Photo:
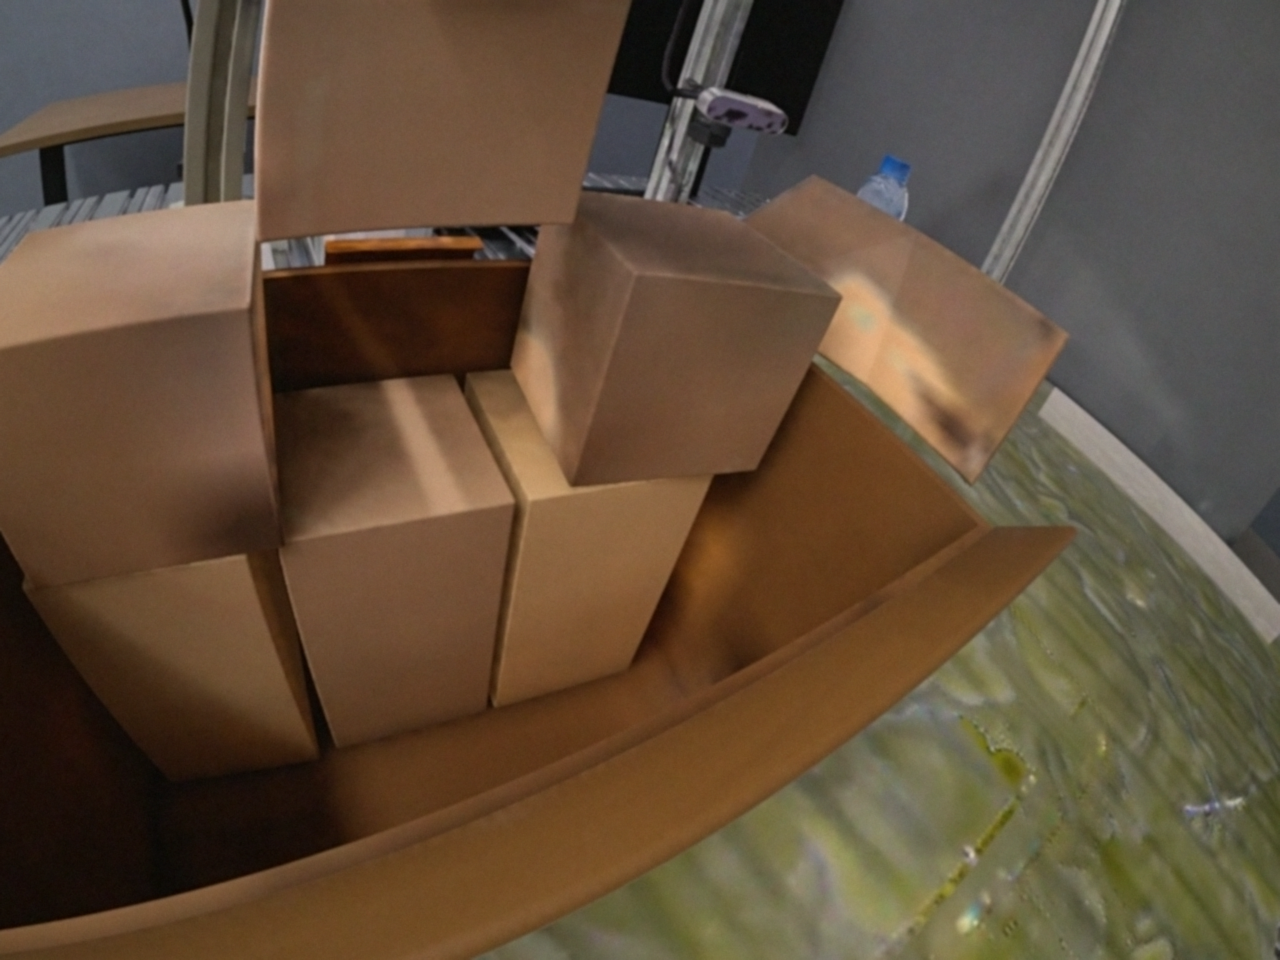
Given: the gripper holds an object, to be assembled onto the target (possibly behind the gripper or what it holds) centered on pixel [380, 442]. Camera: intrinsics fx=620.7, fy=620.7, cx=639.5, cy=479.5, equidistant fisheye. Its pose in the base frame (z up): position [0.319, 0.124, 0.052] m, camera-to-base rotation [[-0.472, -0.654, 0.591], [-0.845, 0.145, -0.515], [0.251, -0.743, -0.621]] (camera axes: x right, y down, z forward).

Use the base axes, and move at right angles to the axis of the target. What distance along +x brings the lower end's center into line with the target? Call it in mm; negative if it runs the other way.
0.0
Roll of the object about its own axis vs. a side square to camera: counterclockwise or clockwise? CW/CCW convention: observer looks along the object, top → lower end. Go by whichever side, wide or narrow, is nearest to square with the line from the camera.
Counterclockwise
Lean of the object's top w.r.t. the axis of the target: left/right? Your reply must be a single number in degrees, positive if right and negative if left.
-1
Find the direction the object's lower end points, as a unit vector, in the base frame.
[0.02, -0.01, -1.00]
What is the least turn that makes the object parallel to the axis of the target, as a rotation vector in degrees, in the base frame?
[1, 1, 0]
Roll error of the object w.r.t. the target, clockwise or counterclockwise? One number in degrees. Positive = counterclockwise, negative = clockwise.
3
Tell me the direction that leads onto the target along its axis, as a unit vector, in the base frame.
[0.00, 0.00, -1.00]
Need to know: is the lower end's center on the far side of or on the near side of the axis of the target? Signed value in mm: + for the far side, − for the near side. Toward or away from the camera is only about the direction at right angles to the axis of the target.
-0.1
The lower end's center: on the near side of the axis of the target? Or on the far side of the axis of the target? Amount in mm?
0.1 mm to the near side
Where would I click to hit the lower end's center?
(391, 180)
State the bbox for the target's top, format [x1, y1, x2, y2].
[270, 372, 518, 542]
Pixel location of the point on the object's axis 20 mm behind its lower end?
(402, 82)
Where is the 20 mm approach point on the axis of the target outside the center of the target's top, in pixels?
(380, 374)
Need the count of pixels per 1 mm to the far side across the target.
2.5
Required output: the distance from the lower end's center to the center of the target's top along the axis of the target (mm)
65.9
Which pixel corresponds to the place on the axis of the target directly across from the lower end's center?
(392, 180)
